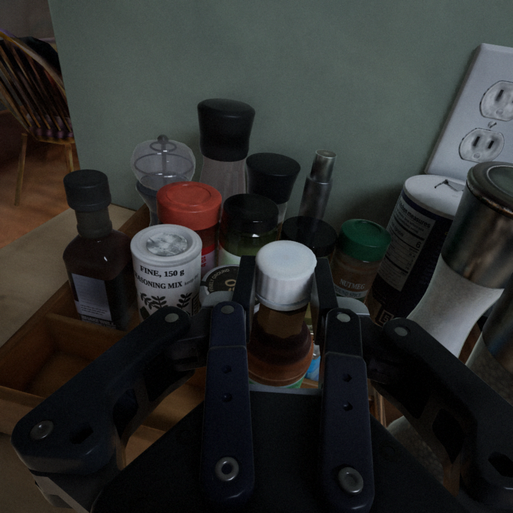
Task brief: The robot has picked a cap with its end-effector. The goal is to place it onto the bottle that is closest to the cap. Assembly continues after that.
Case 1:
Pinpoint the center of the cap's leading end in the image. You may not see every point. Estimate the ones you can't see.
(283, 287)

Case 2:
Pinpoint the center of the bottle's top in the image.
(285, 297)

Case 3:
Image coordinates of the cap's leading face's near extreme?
(278, 310)

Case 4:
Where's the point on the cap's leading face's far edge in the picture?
(287, 267)

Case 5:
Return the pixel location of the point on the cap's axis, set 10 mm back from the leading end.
(284, 272)

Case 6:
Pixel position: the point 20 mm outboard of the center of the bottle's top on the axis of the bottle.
(293, 265)

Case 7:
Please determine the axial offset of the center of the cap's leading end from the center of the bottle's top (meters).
0.006

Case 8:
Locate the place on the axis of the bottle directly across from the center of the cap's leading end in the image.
(287, 288)

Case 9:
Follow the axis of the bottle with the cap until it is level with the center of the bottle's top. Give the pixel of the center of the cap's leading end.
(281, 296)

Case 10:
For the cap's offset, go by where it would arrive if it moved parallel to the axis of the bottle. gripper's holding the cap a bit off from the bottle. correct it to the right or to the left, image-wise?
to the right

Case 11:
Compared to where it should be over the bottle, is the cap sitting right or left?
left

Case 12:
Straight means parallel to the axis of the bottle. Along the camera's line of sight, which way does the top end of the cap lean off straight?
Toward the camera

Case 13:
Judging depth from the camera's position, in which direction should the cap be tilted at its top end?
Away from the camera's position

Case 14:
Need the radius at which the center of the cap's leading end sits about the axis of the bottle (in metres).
0.002
